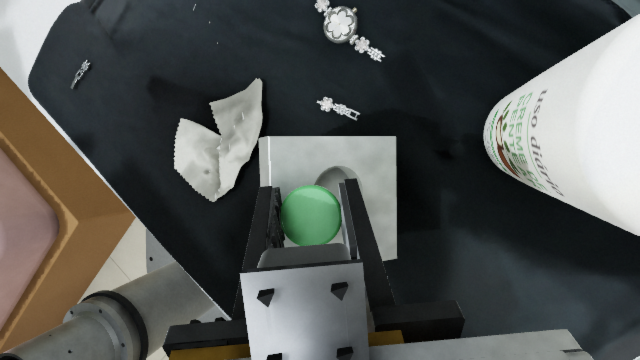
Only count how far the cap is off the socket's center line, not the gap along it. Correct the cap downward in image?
No
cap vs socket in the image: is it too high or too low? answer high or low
low
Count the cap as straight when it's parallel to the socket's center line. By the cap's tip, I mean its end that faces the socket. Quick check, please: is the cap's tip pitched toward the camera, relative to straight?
No
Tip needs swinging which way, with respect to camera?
Toward the camera.
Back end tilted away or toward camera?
toward
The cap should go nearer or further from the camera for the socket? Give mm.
Further, 18 mm.
